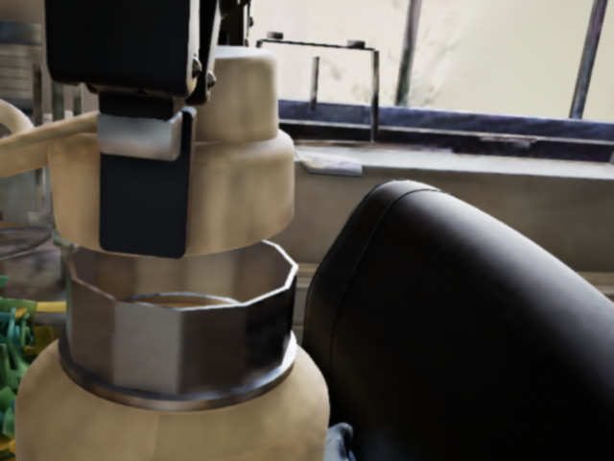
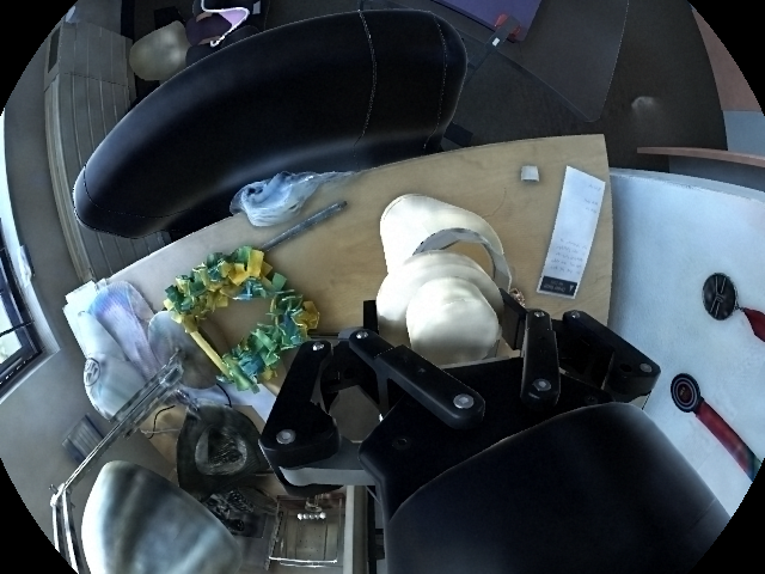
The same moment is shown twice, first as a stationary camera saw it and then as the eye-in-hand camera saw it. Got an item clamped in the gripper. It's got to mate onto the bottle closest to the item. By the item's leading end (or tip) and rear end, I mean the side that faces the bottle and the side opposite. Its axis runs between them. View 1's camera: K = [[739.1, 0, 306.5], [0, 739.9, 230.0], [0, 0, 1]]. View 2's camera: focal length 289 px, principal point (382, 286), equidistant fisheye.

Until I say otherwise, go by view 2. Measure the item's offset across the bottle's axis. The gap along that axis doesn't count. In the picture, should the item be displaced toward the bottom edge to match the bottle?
No
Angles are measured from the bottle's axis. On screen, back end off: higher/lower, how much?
Lower, 5°
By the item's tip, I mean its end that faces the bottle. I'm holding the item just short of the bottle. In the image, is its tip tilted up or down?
Up
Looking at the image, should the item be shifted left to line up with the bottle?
No
